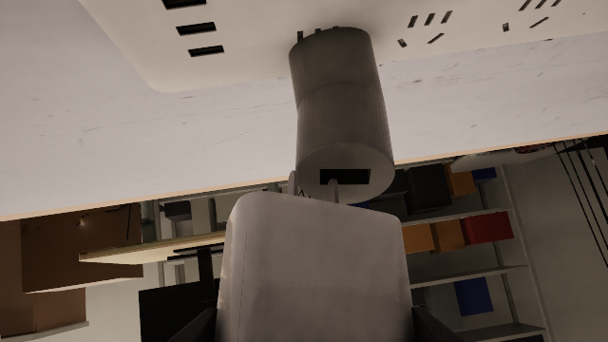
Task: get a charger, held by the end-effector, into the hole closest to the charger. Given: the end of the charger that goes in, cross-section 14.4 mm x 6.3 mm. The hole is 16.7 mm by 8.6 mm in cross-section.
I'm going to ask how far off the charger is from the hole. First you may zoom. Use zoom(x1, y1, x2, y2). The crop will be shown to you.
zoom(200, 110, 430, 340)
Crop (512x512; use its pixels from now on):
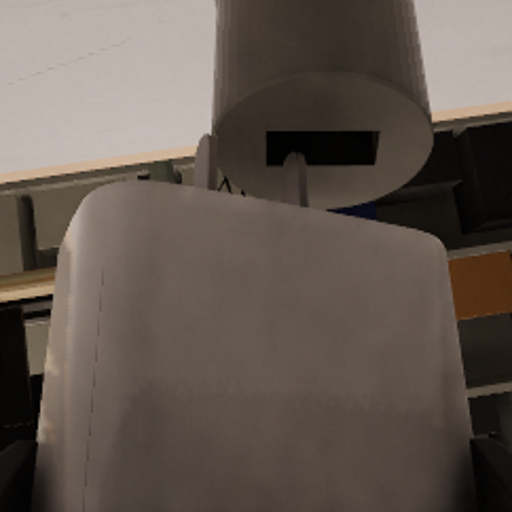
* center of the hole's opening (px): [321, 148]
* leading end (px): [249, 146]
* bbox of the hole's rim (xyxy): [265, 130, 380, 166]
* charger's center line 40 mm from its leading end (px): [253, 433]
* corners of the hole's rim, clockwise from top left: [265, 131], [380, 130], [375, 165], [265, 166]
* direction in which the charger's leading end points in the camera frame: [0.00, -0.83, 0.56]
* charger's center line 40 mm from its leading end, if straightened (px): [246, 424]
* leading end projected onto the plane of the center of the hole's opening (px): [249, 121]
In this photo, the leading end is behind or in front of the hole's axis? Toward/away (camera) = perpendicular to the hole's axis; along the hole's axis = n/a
in front
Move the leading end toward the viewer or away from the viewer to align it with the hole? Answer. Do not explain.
away
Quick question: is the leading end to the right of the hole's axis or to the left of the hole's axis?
left
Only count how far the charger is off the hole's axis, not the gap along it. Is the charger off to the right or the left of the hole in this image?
The left
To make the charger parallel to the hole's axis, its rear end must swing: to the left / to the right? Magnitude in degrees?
left, 1°
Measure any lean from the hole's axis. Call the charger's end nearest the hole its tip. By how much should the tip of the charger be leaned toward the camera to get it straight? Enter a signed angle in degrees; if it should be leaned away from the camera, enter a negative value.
-5°
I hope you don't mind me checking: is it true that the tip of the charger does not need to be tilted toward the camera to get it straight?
Yes
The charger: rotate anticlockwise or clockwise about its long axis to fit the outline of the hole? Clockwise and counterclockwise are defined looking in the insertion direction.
anticlockwise
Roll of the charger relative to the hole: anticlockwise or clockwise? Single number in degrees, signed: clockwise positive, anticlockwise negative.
23
